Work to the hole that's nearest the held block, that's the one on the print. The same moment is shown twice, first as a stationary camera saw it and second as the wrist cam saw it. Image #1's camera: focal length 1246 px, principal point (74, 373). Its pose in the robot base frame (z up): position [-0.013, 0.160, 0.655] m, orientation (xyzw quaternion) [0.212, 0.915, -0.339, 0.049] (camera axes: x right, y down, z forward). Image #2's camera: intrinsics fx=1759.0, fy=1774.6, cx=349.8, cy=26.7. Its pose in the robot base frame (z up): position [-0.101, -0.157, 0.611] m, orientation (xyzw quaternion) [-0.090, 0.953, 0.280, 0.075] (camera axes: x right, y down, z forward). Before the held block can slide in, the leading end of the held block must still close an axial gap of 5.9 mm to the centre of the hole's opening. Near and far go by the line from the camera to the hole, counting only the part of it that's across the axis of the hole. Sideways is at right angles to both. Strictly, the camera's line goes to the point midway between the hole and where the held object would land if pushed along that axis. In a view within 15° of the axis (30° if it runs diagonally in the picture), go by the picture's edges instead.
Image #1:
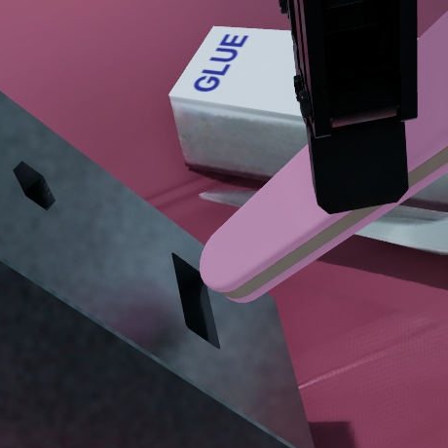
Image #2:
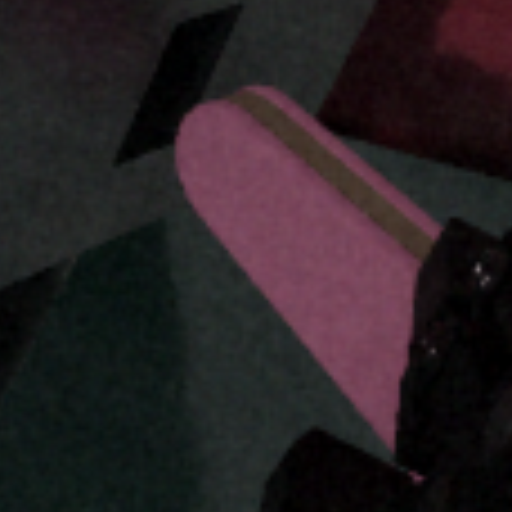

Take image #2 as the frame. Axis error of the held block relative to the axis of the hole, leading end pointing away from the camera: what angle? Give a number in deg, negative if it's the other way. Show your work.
If it were straight, the held block would be seen about 67° from end-on
It's seen about 63° from end-on
Its back end leans 67 - 63 = 4° toward the camera, so its leading end points away from the camera
Answer: 4
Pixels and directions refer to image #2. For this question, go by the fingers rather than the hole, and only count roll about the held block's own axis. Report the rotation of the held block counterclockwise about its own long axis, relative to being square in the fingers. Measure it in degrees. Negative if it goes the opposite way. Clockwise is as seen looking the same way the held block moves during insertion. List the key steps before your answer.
Across its leading end, its midline runs from (175, 127) to (233, 105)
Square in the fingers, that would run from (180, 118) to (229, 113)
So it's rolled about 17° counterclockwise
Answer: 17
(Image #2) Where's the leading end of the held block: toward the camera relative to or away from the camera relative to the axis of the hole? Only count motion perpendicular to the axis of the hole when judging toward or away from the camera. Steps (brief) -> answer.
Image #2: leading end at (205, 116), hole at (178, 85)
Image #1: leading end at (212, 283), hole at (195, 300)
Let g be the gap along the axis, d the offset away from image #2's camera, and s the offset downward in image #2
s ≈ 0.3 mm
In image #2 it looks 5.0 mm out along the axis: 0.91 g + 0.41 d = 5.0
In image #1 it looks -1.0 mm across the axis (down is positive): 1.0 d + 0.03 s = -1.0
Solving: g = 5.9 mm, d = -1.0 mm
Answer: toward
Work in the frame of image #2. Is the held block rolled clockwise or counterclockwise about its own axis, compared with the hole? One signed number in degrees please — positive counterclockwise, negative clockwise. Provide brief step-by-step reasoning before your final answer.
Across its leading end, its midline runs from (175, 127) to (233, 105)
Matched to the hole, that would run from (176, 125) to (232, 107)
So it's rolled about 5° counterclockwise
Answer: 5
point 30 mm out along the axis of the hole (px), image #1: (299, 229)
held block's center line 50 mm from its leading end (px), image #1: (385, 146)
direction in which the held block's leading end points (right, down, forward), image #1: [-0.67, 0.54, 0.51]
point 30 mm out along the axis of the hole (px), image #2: (341, 249)
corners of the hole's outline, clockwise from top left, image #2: (176, 23), (246, 0), (179, 141), (110, 168)
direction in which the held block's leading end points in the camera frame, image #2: [-0.65, -0.62, 0.43]
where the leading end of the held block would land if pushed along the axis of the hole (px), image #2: (174, 84)
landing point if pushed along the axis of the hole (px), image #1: (192, 297)
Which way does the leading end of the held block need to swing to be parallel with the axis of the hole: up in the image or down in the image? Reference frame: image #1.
up
